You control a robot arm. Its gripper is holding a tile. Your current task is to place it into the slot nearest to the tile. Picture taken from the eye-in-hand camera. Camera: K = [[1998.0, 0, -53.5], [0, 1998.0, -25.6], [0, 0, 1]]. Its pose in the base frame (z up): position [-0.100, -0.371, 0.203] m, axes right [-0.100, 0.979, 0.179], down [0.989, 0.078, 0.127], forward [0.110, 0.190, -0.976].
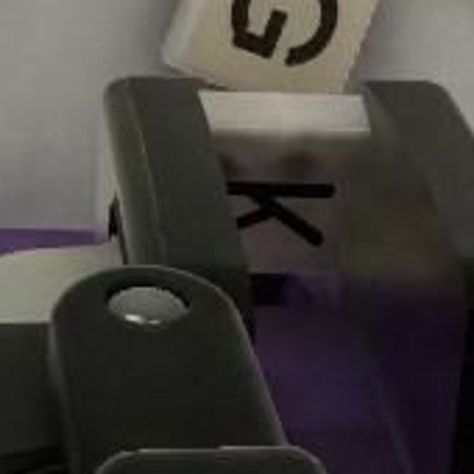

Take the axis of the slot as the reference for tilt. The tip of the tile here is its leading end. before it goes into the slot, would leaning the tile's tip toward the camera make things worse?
no

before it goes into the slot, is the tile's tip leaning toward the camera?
no

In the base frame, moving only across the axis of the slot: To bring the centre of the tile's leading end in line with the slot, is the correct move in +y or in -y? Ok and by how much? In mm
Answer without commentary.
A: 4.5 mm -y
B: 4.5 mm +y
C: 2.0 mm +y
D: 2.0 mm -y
A

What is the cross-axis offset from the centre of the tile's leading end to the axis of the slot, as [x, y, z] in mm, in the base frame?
[-0.1, -4.5, -1.1]

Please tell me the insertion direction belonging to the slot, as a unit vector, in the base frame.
[0.97, 0.02, -0.22]

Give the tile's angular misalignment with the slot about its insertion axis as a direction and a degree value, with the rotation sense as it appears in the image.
clockwise 10 deg

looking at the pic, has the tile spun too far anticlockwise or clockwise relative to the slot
clockwise
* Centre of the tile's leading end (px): (245, 256)
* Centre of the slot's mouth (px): (187, 283)
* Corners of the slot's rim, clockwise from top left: (57, 260), (290, 265), (319, 306), (77, 303)
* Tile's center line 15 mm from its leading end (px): (266, 146)
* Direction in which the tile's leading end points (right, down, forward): [-0.01, 0.71, 0.70]
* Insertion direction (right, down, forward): [-0.11, 0.94, 0.33]
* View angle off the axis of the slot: 63°
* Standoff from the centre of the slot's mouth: 3.5 mm
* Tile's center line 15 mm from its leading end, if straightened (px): (274, 101)
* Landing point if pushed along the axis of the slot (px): (239, 291)
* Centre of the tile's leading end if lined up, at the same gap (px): (193, 248)
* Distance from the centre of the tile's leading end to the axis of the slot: 4.6 mm
